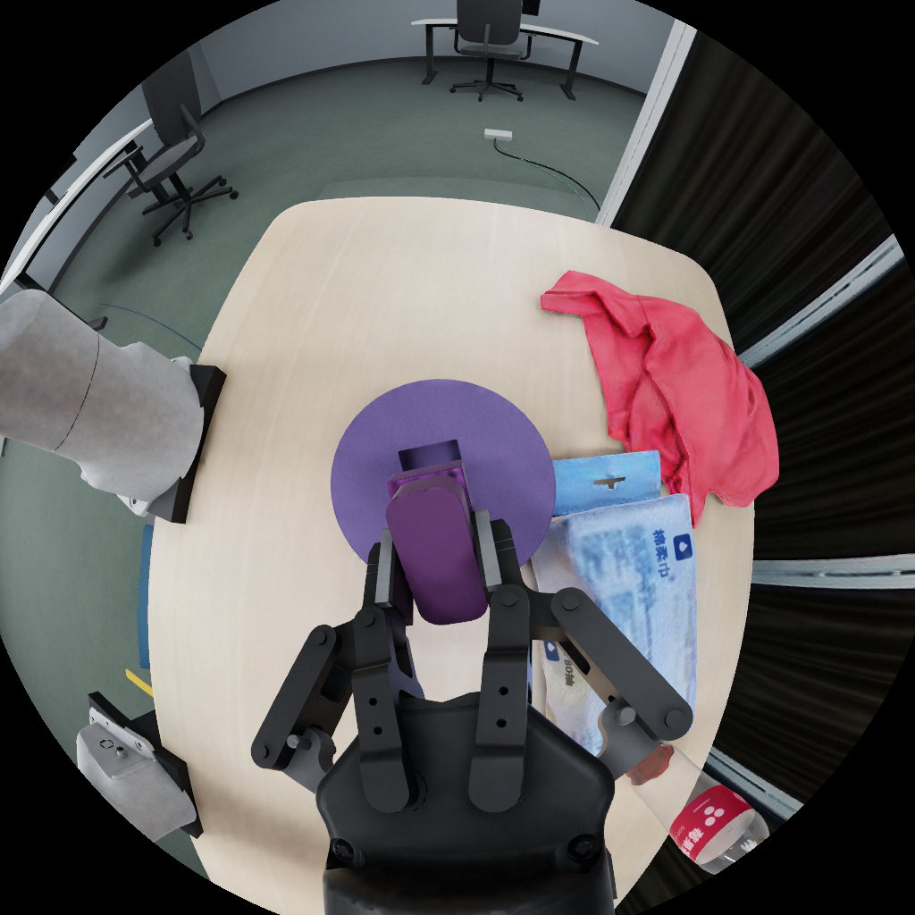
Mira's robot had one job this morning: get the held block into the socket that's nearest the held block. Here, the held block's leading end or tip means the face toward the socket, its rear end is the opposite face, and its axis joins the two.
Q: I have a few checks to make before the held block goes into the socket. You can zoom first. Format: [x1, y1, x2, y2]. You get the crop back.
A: [350, 330, 650, 630]
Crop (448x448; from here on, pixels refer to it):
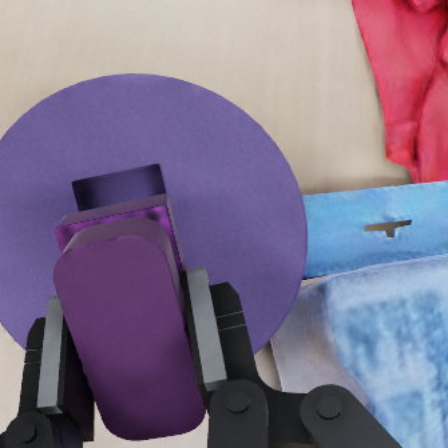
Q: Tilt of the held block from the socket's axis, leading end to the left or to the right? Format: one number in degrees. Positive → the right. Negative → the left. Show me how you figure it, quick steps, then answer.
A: Leading end at (141, 298)
30 mm back along its center line: (133, 346)
If it were straight, that would be at (132, 346)
The difference has a component of 0.7 px to the right
At about 3.93 px/mm, that's 0.7 / 3.93 = 0.2 mm
Its rear end leans asin(0.2 / 30) = 0° that way
So: 0
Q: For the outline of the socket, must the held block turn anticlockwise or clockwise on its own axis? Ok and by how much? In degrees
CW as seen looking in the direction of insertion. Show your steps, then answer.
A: Across its leading end, its midline runs from (92, 308) to (191, 288)
Matched to the socket, that would run from (92, 307) to (191, 289)
So it's rolled about 1° anticlockwise
So: clockwise, 1°
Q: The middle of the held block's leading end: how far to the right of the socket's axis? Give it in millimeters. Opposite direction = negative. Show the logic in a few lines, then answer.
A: Leading end at (141, 298), socket at (134, 251)
Gap along the axis ≈ 51.2 mm
Pushed straight in, it lands at (150, 247)
Its miss has a component of 14.9 px to the right
Scale that way ≈ 2.47 px/mm
Offset = 14.9 / 2.47 = 6.0 mm
So: 6.0
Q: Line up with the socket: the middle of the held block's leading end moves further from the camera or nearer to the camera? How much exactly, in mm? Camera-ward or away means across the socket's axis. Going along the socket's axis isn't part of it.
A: further, 3.3 mm
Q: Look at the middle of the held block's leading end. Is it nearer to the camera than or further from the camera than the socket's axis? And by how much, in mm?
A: nearer, 3.3 mm
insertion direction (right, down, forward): [0.04, -0.20, 0.98]
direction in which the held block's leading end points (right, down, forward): [0.03, -0.21, 0.98]
